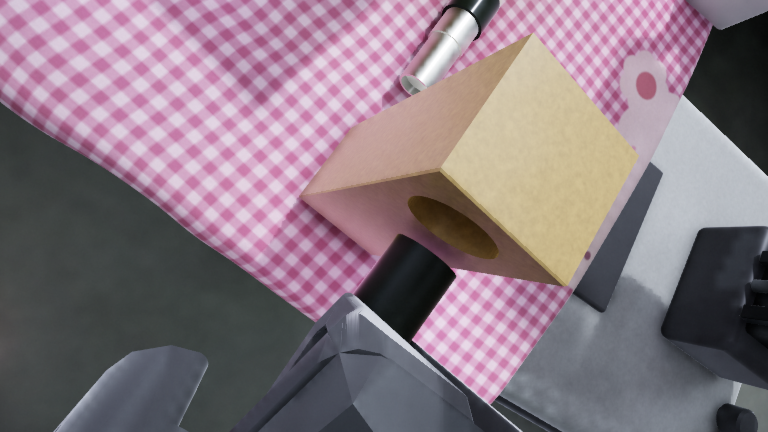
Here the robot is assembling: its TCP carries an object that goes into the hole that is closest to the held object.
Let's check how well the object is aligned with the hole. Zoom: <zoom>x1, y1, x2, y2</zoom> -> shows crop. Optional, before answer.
<zoom>290, 100, 530, 340</zoom>
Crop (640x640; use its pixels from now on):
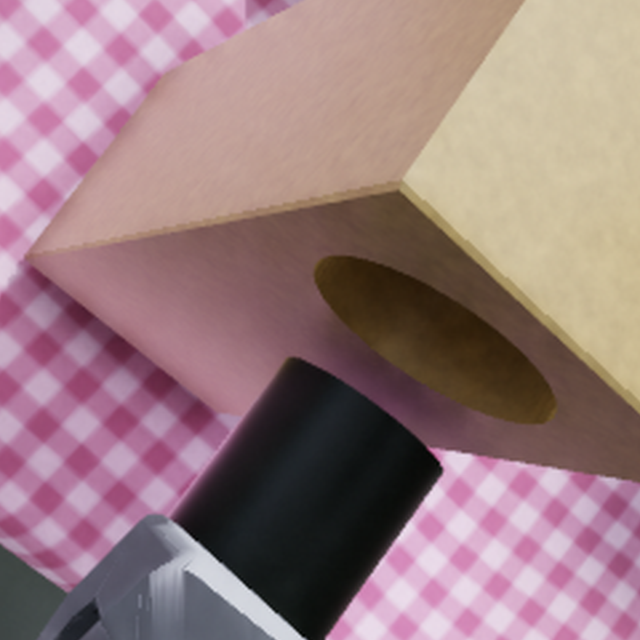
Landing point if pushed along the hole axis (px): x=384, y=384
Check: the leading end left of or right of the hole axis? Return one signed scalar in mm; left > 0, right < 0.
1.6
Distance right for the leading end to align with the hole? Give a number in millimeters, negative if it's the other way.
1.6
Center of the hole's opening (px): x=430, y=342
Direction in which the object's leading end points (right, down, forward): [0.60, -0.78, 0.18]
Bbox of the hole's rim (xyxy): [313, 255, 557, 424]
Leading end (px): x=363, y=415
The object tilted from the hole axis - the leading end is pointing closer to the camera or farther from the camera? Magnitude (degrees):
Closer, 4.3°
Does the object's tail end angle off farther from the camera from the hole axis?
Yes
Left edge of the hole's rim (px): x=313, y=267
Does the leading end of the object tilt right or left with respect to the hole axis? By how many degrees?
Right, 2.9°
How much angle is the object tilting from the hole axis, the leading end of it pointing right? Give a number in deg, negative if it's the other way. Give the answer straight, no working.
2.9
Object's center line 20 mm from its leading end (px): x=254, y=564
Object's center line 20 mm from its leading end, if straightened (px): x=263, y=569
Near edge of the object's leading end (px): x=372, y=401
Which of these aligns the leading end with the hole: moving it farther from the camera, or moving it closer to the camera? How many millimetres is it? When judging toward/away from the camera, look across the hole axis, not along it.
Closer, 21.3 mm
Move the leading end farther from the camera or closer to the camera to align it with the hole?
Closer
